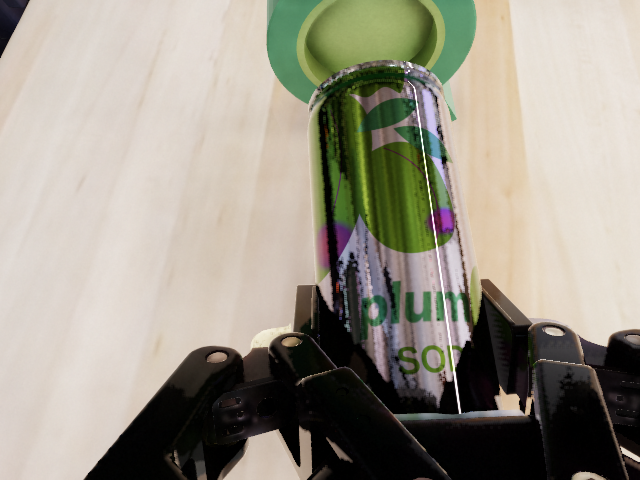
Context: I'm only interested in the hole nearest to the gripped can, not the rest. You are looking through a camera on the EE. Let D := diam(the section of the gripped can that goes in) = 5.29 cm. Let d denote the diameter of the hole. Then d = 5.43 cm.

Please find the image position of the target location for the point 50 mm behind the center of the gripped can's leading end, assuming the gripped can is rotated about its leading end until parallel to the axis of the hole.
(388, 221)
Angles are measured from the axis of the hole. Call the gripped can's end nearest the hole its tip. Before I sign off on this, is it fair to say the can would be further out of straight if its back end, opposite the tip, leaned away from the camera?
Yes
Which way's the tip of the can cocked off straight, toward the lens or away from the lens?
Toward
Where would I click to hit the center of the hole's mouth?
(370, 48)
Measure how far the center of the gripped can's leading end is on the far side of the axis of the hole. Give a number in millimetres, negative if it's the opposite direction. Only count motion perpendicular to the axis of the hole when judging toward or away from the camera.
-0.3
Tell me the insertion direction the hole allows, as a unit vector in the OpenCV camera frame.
[-0.04, -0.90, 0.43]
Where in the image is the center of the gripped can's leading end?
(375, 106)
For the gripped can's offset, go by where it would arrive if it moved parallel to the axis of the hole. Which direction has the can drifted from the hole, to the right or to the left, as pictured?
It has drifted to the left.
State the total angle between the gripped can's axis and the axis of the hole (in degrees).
5 degrees
